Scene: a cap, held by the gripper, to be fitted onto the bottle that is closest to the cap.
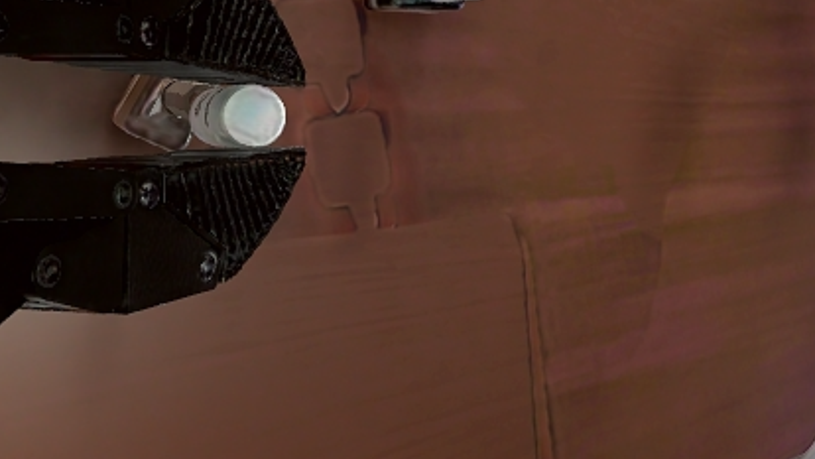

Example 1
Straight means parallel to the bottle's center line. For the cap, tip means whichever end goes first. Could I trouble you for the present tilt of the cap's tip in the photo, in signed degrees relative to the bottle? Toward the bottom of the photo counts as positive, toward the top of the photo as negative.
+4.8°

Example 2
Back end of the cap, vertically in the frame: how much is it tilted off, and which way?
4.8°, up

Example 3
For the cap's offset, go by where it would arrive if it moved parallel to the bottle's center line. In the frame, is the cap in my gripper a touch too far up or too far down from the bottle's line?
down

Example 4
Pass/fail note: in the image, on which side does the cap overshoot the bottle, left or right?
Left

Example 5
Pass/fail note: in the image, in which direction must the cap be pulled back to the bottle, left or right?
Right

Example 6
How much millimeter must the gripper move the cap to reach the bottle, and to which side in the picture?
3 mm to the right
